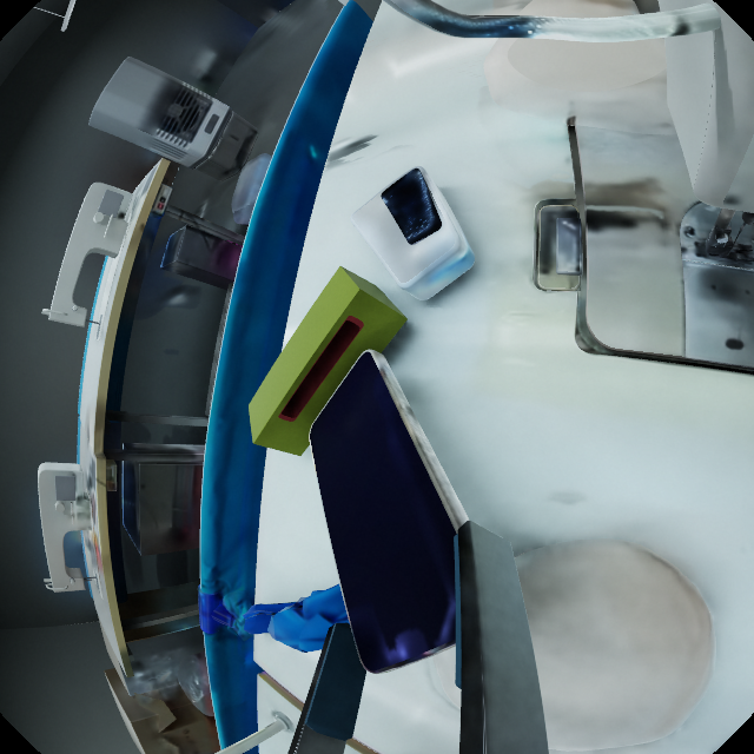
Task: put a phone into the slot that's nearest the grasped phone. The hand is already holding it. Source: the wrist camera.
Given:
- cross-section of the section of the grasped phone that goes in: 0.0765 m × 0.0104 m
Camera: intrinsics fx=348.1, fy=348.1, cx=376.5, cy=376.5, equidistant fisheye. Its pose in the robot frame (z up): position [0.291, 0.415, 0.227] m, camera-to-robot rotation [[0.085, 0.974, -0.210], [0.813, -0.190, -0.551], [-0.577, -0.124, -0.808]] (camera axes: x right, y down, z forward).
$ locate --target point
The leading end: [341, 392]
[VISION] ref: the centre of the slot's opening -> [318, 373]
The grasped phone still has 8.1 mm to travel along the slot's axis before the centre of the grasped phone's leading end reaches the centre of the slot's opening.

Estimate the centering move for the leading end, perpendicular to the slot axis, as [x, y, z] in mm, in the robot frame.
[-5.8, -1.6, 16.1]
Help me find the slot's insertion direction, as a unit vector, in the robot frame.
[-0.75, -0.58, -0.32]
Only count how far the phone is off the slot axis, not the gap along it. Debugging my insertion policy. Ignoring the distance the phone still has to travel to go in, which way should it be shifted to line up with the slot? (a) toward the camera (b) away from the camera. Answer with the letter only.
a
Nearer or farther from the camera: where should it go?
nearer
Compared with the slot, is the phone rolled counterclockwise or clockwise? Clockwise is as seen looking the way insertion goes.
Counterclockwise
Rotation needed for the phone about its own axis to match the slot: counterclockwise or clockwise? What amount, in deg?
Clockwise, 4°
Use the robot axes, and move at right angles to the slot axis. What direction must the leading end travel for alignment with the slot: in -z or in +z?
+z
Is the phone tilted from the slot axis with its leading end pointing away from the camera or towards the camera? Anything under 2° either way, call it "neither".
neither
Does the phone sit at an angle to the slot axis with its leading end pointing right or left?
Right
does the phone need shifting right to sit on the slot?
no
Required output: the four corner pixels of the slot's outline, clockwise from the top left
[346, 319], [361, 327], [295, 419], [280, 414]
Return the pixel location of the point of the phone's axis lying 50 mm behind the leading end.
[359, 450]
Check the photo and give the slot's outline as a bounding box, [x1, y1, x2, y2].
[280, 319, 361, 419]
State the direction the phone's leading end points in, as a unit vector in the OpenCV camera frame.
[-0.27, -0.59, 0.76]
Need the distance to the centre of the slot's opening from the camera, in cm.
21.7 cm
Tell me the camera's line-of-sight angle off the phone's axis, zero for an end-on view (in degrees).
40°
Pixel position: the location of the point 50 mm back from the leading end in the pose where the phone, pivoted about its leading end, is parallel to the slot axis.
[367, 449]
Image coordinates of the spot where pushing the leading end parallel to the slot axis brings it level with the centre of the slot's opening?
[338, 384]
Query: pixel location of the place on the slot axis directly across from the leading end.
[321, 380]
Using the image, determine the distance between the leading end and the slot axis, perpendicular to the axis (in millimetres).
17.2 mm
